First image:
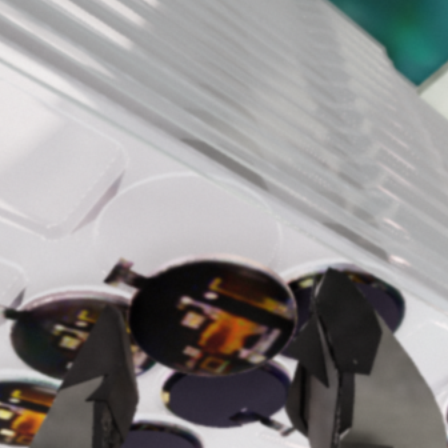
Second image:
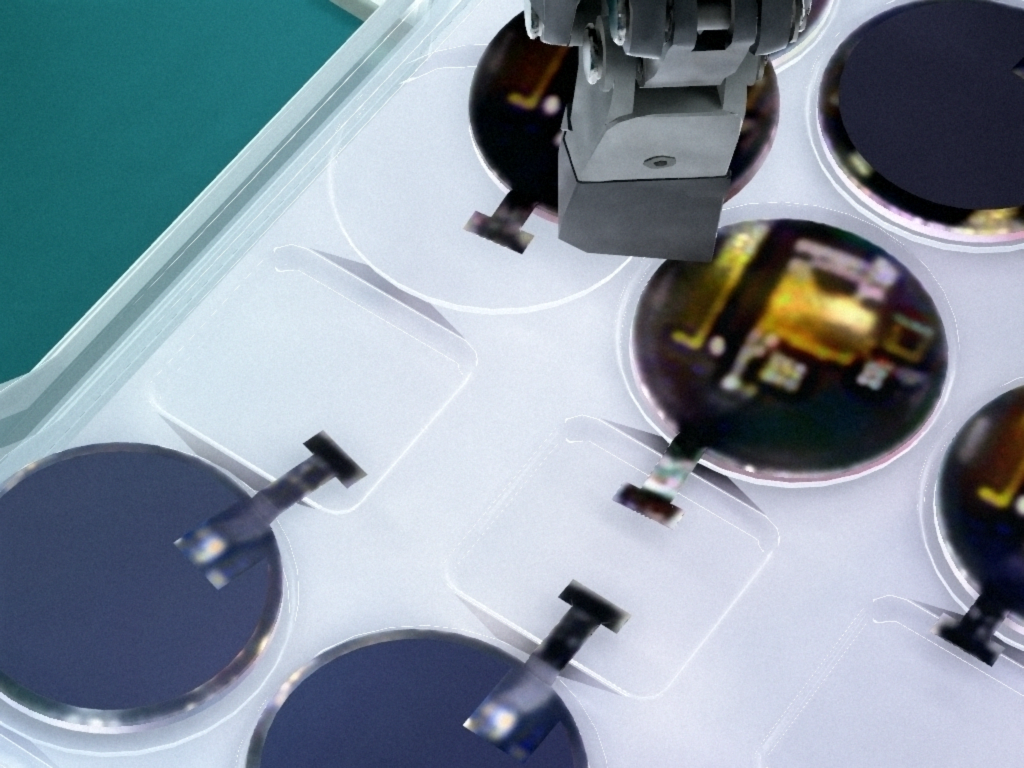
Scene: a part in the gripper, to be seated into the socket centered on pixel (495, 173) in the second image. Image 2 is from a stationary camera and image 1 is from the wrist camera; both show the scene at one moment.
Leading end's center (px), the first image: (213, 314)
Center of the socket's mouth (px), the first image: (188, 249)
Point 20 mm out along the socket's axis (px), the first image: (186, 312)
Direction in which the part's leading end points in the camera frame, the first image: [-0.04, -0.55, 0.84]
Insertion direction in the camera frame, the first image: [-0.05, -0.63, 0.78]
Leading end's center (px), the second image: (623, 111)
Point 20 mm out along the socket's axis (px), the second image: (500, 86)
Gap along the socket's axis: 6.6 mm
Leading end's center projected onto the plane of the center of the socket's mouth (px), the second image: (621, 139)
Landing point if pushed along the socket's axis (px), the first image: (213, 295)
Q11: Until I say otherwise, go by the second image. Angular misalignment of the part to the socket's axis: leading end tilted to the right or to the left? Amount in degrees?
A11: 5° right
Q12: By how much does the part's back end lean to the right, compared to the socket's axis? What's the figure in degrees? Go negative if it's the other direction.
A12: -5
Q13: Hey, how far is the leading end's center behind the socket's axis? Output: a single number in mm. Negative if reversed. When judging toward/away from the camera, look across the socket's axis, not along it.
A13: 8.2
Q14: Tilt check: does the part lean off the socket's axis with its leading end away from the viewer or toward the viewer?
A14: Away
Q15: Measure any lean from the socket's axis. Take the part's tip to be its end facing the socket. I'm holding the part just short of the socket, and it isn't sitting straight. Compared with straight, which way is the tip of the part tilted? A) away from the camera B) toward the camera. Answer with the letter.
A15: A
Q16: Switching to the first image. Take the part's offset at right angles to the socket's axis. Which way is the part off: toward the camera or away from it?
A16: Away from the camera, 18.7 mm.
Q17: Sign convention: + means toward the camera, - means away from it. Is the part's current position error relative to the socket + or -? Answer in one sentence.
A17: The error is -.
